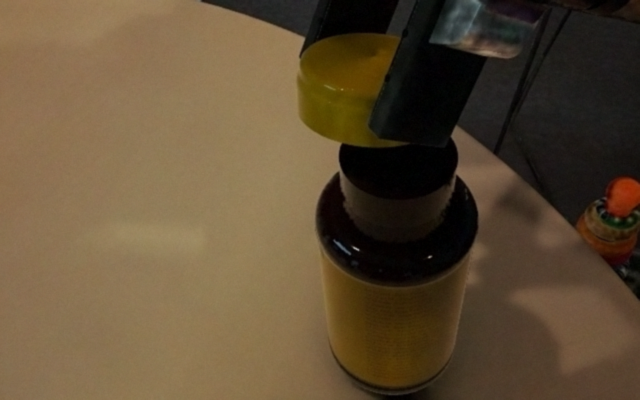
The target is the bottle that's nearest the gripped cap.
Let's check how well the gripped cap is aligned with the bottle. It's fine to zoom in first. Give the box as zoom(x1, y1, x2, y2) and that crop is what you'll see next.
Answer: zoom(250, 0, 560, 310)
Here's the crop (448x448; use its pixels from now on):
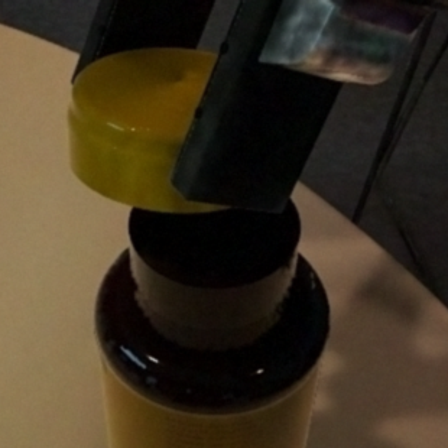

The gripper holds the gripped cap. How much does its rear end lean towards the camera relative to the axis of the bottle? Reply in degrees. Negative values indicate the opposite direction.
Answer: -13.1

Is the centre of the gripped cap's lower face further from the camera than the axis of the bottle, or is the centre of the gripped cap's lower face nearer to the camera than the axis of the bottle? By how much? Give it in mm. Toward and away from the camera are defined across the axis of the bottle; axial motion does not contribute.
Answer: 9.8 mm further

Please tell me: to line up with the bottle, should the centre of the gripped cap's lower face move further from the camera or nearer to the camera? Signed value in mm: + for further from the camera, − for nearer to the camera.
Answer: -9.8
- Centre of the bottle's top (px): [214, 222]
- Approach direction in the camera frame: [0.07, 0.65, 0.76]
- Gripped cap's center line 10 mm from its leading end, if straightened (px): [170, 116]
